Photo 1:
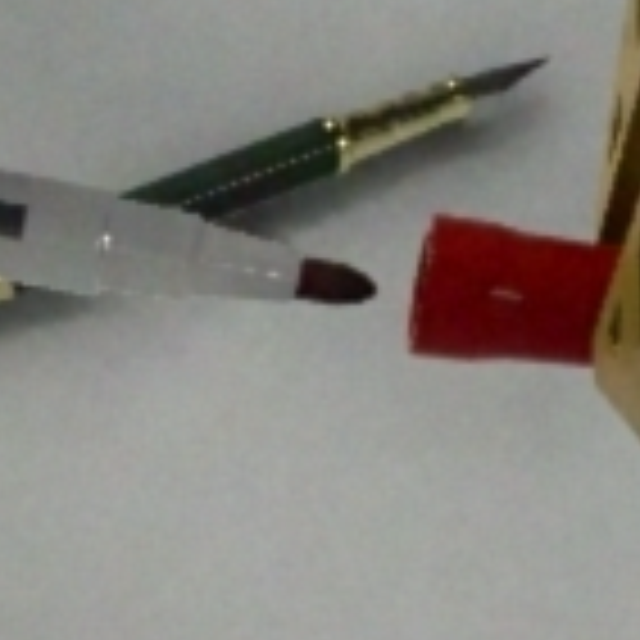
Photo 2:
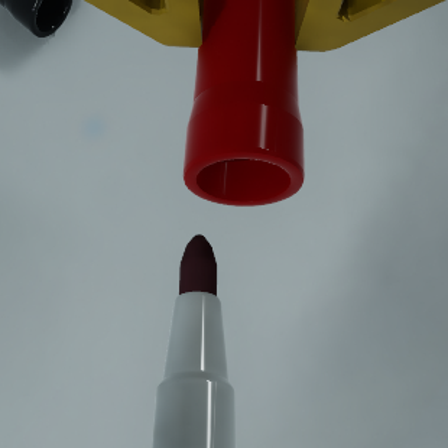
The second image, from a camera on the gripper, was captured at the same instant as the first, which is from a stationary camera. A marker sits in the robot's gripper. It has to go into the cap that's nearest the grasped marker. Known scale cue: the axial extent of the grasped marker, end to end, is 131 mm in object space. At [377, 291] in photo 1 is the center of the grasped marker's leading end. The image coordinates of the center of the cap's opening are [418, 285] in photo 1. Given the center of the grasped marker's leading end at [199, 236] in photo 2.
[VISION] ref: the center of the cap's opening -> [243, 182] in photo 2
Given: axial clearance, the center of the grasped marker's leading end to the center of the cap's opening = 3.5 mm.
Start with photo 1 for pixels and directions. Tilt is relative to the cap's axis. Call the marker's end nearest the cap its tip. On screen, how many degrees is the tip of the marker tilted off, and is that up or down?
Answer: 3°, down
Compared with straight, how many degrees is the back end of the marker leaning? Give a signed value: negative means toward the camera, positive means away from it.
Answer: -5°
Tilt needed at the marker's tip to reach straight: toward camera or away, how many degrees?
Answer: Toward, 5°
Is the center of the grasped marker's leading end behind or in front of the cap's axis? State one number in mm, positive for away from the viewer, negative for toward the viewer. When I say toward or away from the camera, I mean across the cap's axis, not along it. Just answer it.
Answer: 9.3
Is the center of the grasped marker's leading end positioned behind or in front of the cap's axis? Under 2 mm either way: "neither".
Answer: behind
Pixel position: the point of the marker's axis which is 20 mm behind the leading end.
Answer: [190, 258]
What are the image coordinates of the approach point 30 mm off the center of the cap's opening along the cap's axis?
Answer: [117, 246]
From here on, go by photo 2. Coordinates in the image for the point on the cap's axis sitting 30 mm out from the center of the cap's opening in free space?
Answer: [233, 440]
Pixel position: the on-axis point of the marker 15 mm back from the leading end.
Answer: [196, 350]
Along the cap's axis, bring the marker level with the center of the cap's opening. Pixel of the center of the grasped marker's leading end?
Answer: [200, 209]
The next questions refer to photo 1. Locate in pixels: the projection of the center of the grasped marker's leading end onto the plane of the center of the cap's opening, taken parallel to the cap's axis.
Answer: [410, 295]
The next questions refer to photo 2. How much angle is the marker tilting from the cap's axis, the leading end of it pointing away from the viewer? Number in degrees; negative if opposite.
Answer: 6
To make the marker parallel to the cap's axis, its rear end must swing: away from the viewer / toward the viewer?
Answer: away
